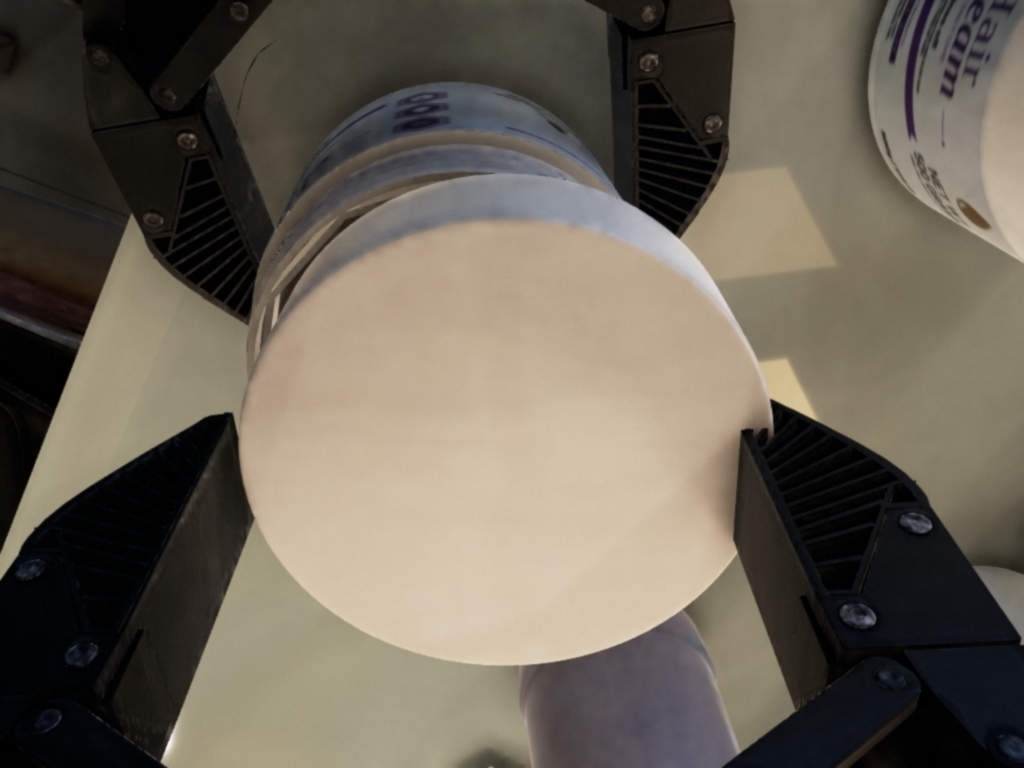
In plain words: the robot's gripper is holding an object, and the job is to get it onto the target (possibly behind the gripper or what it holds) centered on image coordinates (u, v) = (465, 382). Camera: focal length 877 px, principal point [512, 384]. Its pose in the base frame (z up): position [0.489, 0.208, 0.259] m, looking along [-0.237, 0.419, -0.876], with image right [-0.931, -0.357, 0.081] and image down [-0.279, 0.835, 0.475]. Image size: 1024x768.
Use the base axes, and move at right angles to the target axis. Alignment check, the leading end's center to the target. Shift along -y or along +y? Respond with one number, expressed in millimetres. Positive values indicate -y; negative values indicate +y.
-2

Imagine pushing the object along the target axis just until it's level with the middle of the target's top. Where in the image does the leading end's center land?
[503, 387]

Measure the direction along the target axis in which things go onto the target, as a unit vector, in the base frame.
[0.00, 0.00, -1.00]

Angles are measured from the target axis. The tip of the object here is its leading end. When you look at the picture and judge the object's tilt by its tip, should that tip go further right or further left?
The tip should go further left.

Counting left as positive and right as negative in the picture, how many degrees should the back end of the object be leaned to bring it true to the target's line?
-4°

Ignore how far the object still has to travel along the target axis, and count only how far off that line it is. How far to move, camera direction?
2 mm toward the camera.

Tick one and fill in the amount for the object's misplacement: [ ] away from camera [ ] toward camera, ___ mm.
Away from camera, 2 mm

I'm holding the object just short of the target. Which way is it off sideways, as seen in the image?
Right.

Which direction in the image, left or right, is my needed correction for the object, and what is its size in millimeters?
Left, 8 mm

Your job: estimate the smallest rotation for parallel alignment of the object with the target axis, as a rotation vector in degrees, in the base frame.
[1, -4, 0]

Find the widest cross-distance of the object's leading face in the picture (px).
472 px

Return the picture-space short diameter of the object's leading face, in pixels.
410 px

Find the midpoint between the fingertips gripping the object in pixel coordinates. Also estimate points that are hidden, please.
[506, 392]

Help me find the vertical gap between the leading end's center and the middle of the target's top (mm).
8 mm

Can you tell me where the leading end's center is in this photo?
[506, 405]

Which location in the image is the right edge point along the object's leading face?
[741, 387]

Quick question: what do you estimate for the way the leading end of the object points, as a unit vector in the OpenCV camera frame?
[-0.01, -0.48, 0.88]

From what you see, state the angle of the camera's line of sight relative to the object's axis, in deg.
30 deg
